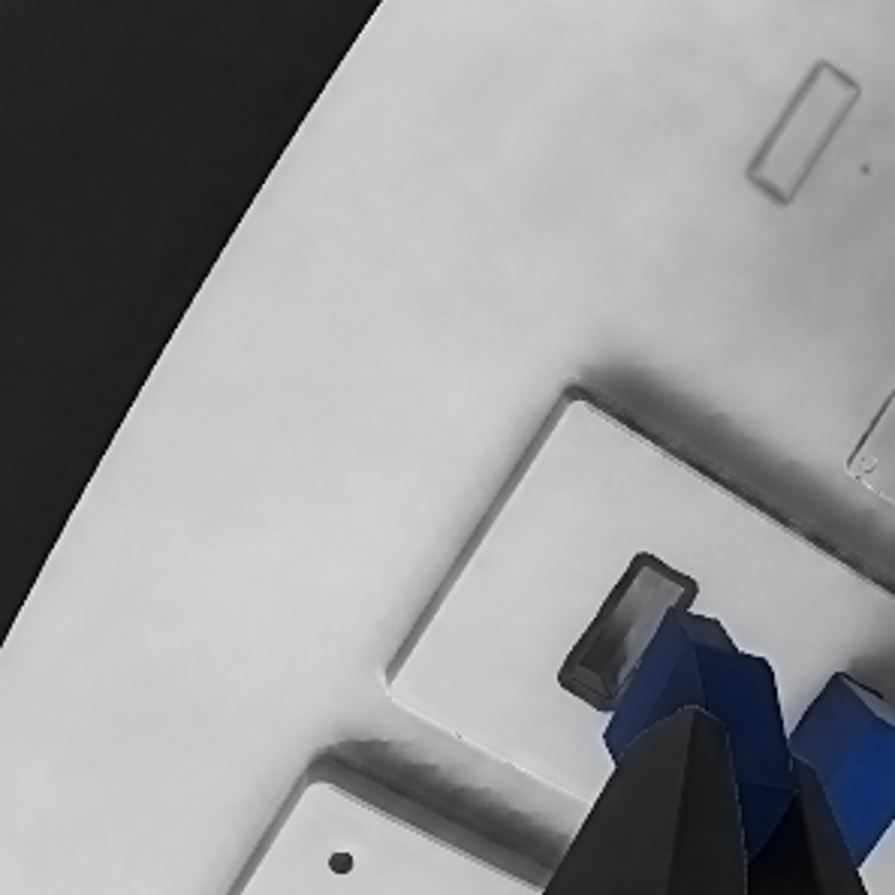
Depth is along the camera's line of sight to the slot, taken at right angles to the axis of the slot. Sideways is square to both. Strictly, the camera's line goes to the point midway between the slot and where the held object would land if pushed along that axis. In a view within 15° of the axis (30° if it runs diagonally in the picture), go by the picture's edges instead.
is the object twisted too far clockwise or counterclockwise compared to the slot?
counterclockwise
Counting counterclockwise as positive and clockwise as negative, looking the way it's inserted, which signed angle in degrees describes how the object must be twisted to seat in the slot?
-11°
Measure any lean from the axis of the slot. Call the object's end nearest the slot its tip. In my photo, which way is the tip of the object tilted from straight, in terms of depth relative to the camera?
Toward the camera
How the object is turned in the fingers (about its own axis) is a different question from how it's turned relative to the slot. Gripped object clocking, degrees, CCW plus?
+13°
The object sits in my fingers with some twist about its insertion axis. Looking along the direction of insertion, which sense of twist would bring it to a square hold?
Clockwise
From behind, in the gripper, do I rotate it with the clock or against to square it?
with
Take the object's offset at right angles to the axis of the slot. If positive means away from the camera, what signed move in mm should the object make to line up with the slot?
+7.7 mm
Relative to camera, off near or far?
Near
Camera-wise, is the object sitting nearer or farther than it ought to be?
nearer
